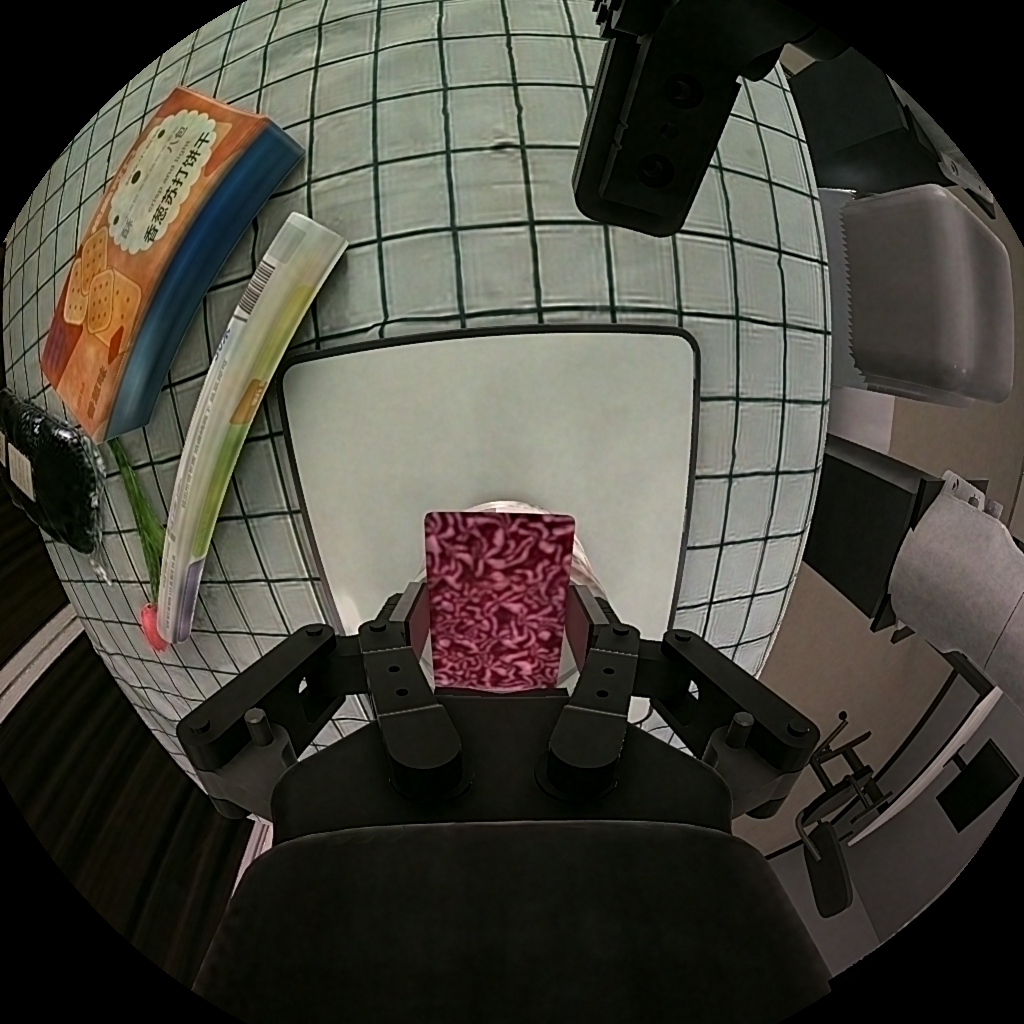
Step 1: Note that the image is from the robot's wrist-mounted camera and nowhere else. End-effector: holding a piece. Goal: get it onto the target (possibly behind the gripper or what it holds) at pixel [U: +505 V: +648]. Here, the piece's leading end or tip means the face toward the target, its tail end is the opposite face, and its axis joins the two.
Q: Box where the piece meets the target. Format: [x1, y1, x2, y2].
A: [320, 290, 790, 760]
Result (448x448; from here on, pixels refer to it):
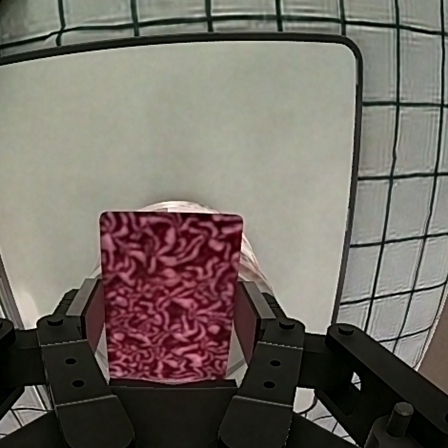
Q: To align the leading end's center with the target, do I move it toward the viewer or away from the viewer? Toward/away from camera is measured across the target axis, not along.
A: away
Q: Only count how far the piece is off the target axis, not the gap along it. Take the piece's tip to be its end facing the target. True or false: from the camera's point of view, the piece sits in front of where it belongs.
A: True
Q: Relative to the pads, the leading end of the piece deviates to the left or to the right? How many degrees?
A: Unclear from this view: probably between 8.0° left and 22.0° right. I'd look again from closer, or from another side.
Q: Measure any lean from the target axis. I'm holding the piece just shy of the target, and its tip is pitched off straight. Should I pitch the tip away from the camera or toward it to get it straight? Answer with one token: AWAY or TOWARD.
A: TOWARD
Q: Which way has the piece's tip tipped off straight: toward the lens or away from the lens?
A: Away from the lens, by 4.7°.
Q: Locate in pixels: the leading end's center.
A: (167, 307)
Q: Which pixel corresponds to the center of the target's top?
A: (176, 341)
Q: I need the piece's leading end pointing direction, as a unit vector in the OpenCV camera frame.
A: [-0.04, -0.30, 0.95]
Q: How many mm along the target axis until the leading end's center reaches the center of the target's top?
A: 4.4 mm
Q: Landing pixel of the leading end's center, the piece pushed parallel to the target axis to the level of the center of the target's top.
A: (167, 301)
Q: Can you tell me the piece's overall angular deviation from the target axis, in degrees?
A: 4.7°
